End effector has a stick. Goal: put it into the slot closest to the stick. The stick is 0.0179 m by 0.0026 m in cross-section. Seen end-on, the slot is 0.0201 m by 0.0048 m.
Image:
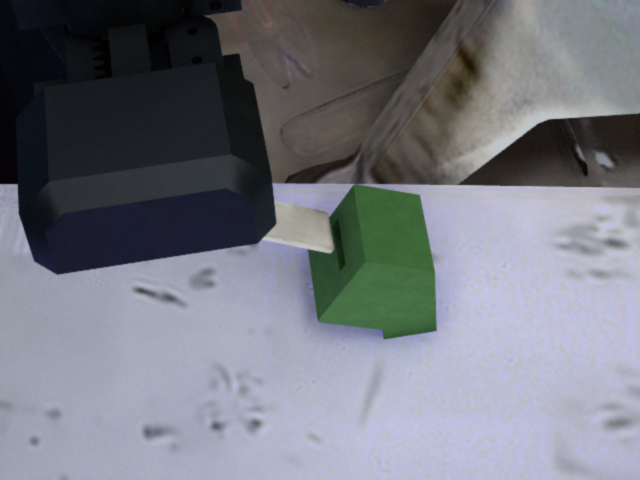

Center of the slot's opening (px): (339, 244)
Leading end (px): (330, 232)
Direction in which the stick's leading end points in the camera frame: [0.89, 0.18, 0.42]
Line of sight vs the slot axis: 66°
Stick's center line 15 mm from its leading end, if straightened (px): (291, 227)
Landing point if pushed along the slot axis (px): (344, 235)

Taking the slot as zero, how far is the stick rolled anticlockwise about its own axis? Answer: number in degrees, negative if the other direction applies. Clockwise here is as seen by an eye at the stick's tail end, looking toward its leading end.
5

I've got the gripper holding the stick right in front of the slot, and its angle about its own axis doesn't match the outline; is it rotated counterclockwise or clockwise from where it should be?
It's rotated 5° counterclockwise from where it should be.

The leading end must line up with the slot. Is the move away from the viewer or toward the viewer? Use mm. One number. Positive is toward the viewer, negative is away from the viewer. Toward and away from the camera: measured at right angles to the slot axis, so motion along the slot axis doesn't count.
-3.6

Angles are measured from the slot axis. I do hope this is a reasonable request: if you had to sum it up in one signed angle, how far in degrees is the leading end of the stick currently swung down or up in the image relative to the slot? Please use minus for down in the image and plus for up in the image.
-3°

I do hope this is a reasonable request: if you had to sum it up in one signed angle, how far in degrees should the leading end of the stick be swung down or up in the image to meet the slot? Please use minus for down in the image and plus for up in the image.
+3°
